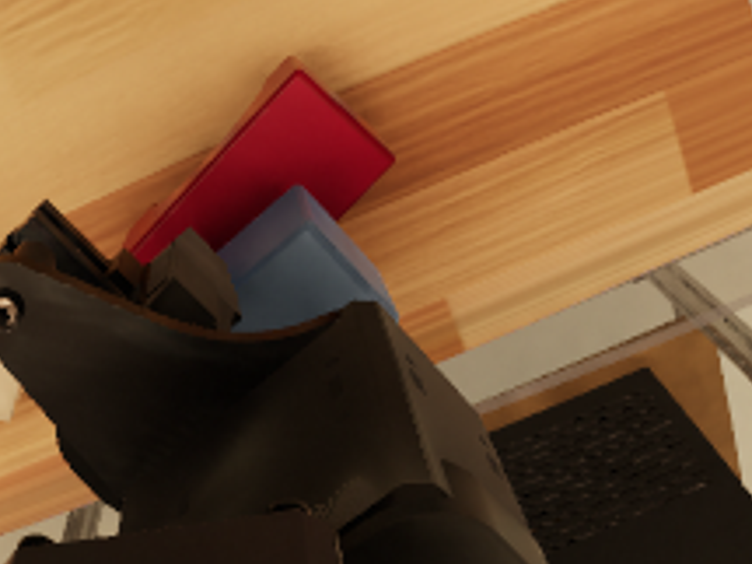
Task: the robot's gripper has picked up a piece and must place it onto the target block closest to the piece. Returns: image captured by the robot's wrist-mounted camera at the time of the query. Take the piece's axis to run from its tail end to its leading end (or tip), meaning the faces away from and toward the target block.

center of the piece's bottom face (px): (236, 313)
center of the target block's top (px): (251, 216)
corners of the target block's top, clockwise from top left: (297, 66), (400, 161), (211, 354), (109, 272)
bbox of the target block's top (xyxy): [109, 66, 400, 354]
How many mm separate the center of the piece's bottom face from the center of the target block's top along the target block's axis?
Hard to tell at this size: about 0 to 5 mm. A closer look would help.
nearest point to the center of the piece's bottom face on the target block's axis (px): (251, 220)
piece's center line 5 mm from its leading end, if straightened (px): (236, 323)
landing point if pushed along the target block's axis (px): (237, 309)
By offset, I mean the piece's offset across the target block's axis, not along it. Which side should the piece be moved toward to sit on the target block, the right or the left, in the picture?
right
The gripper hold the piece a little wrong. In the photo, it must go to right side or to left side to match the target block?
Right side
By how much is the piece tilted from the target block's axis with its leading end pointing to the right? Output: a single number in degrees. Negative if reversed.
-2
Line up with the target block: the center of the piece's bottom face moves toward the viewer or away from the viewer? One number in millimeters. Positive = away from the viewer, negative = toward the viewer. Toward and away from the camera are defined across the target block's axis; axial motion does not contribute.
-21.5
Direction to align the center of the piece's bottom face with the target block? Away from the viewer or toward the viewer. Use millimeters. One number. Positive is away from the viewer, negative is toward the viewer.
-21.5
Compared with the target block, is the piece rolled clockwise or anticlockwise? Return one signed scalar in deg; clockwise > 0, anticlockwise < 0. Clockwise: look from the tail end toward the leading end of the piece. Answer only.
6
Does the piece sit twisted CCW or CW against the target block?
It sits twisted 6° CW.
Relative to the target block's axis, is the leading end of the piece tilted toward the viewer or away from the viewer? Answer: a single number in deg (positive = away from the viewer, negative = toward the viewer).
0
